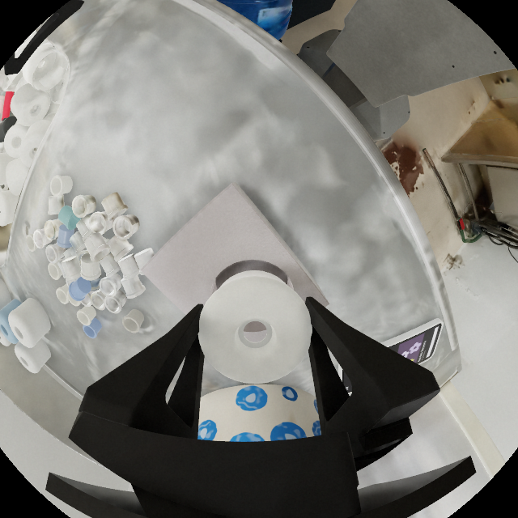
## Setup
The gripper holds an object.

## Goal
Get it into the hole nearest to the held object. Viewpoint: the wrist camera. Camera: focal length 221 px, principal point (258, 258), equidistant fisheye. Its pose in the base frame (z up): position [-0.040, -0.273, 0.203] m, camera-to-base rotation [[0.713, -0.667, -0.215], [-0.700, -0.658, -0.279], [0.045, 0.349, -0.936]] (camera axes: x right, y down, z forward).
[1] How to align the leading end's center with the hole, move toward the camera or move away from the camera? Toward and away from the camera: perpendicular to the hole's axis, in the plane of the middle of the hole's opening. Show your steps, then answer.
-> Leading end at (254, 312), hole at (252, 299)
Gap along the axis ≈ 9.7 mm
Pushed straight in, it lands at (254, 305)
Its miss has a component of 5.8 px away from the camera
Scale that way ≈ 1.2 px/mm
Offset = 5.8 / 1.2 = 4.8 mm
Answer: toward
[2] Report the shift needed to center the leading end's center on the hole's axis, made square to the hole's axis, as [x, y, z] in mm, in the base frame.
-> [2.6, 4.2, 0.0]
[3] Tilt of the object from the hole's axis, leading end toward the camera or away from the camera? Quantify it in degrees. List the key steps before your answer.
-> If it were straight, the object would be seen about 34° from end-on
It's seen about 15° from end-on
Its back end leans 34 - 15 = 19° toward the camera, so its leading end points away from the camera
Answer: away, 19 degrees
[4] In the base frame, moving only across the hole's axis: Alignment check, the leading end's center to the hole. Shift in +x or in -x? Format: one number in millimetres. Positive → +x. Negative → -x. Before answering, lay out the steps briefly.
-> Move right ≈ -1.0 mm, along [0.73, -0.68, 0.00]
Move away from the camera ≈ -4.8 mm, along [-0.68, -0.73, 0.00]
x: -1.0 × 0.73 + -4.8 × -0.68 = 2.5 mm
Answer: 2.5
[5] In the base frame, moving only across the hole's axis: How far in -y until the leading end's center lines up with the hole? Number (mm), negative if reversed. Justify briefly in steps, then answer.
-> Move right ≈ -1.0 mm, along [0.73, -0.68, 0.00]
Move away from the camera ≈ -4.8 mm, along [-0.68, -0.73, 0.00]
y: -1.0 × -0.68 + -4.8 × -0.73 = 4.2 mm
Answer: -4.2
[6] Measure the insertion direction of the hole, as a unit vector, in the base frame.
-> [0.00, 0.00, -1.00]
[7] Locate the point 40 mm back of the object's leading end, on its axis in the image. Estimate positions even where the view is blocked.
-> (255, 333)
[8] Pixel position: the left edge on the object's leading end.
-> (212, 313)
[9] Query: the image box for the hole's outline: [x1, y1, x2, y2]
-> [210, 259, 294, 332]
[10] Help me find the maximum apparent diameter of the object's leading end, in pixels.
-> 85 px
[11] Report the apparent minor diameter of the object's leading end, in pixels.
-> 81 px
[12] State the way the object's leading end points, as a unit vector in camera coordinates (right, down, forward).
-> [-0.03, -0.02, 1.00]
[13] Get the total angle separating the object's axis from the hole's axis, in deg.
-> 19 degrees
